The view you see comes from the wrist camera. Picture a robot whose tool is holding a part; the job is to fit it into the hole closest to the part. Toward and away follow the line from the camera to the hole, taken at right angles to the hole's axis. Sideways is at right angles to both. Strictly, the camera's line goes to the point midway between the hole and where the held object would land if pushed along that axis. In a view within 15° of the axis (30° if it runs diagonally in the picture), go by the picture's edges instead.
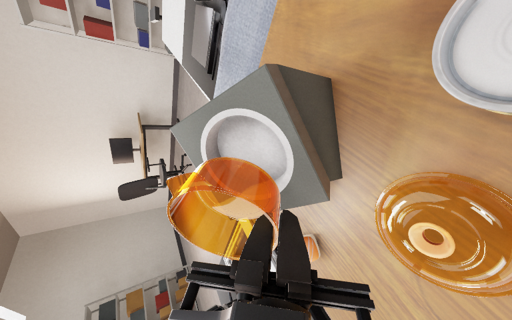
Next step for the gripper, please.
Swing the part's back end 12 degrees left and 2 degrees to the near side, pivoting on its leading end. Move the part 14 mm left and 18 mm to the near side. Then guide it straight in.
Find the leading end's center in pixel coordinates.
[235, 191]
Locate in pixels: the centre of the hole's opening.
[243, 159]
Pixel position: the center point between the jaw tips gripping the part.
[276, 220]
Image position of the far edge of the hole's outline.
[224, 184]
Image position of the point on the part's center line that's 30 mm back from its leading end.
[225, 220]
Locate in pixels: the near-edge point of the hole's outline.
[268, 126]
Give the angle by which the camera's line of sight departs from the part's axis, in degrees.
49 degrees
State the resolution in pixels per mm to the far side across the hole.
0.9
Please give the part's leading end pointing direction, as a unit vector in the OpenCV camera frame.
[0.19, -0.58, 0.79]
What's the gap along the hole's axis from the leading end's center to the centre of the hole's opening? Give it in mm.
22 mm
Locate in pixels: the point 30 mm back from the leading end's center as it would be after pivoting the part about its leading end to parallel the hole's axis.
[218, 214]
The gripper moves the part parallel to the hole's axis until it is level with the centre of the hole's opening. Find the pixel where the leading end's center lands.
[245, 179]
